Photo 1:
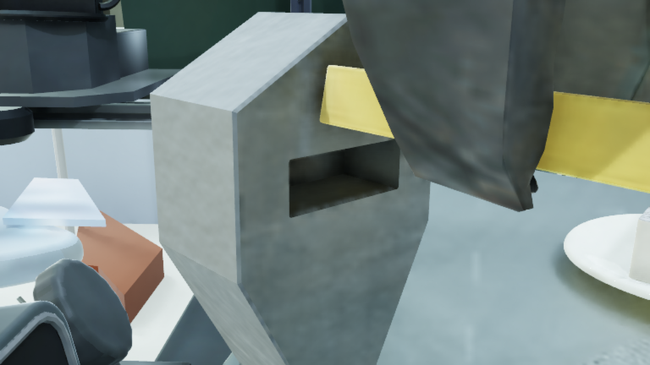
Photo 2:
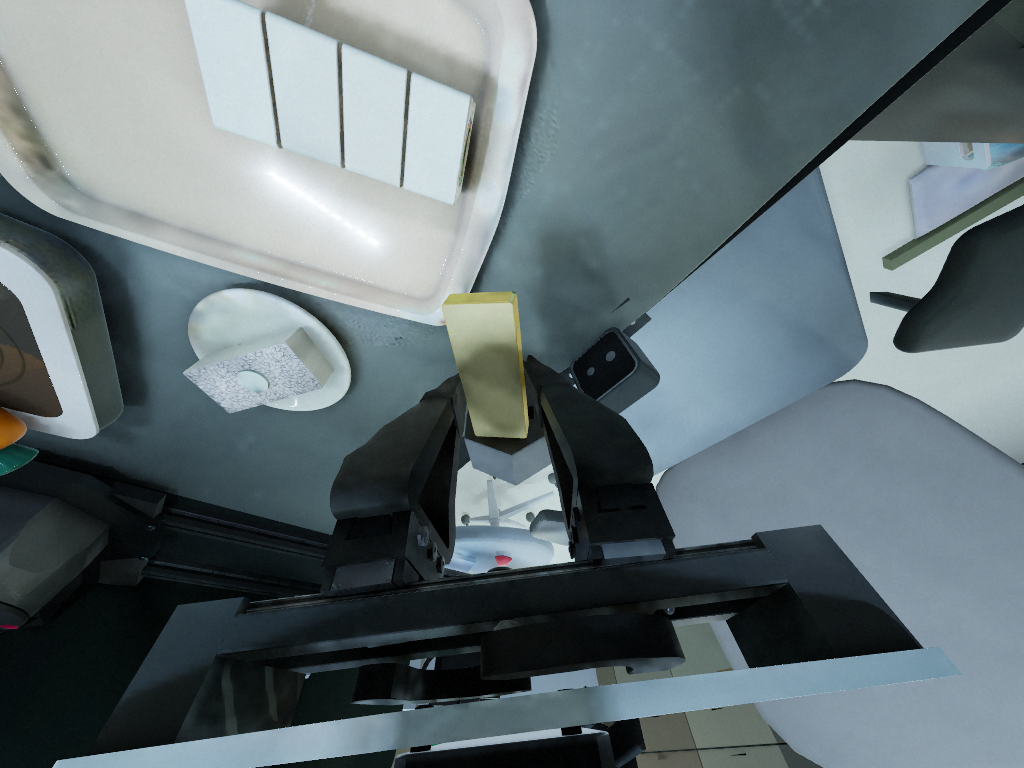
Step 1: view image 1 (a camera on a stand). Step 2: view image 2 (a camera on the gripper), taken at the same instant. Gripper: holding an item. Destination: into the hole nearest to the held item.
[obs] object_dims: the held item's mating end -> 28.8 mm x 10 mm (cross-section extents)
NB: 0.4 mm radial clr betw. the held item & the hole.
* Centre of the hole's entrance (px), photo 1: (348, 175)
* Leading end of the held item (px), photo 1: (375, 101)
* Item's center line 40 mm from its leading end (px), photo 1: (579, 134)
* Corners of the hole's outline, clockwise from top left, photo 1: (288, 159), (400, 138), (398, 188), (289, 218)
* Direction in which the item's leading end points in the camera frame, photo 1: [-0.68, -0.21, 0.71]
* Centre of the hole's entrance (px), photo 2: (509, 414)
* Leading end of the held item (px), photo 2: (502, 430)
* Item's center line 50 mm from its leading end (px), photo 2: (489, 355)
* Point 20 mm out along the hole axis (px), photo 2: (505, 389)
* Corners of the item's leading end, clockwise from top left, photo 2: (479, 423), (529, 425), (527, 438), (475, 436)
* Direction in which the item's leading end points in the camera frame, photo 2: [0.10, 0.77, 0.63]
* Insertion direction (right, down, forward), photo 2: [0.10, 0.77, 0.63]
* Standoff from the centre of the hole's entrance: 2.5 mm
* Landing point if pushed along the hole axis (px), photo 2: (502, 433)
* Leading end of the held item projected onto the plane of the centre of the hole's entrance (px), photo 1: (365, 99)
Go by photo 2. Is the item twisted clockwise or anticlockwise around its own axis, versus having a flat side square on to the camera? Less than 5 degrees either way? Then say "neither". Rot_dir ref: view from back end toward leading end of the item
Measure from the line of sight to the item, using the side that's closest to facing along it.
Clockwise
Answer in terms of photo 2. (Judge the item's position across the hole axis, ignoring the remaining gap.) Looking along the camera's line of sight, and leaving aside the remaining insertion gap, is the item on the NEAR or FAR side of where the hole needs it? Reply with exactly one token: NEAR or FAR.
NEAR
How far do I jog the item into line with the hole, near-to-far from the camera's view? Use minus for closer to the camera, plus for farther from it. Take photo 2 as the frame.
+13.8 mm
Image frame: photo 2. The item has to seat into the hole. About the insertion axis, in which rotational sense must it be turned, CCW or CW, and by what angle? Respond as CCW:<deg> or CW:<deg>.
CCW:11
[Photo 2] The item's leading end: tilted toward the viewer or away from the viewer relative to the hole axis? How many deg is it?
Toward, 1 degree
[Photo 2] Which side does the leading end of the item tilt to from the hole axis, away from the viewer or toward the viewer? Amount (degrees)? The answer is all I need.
Toward, 1 degree
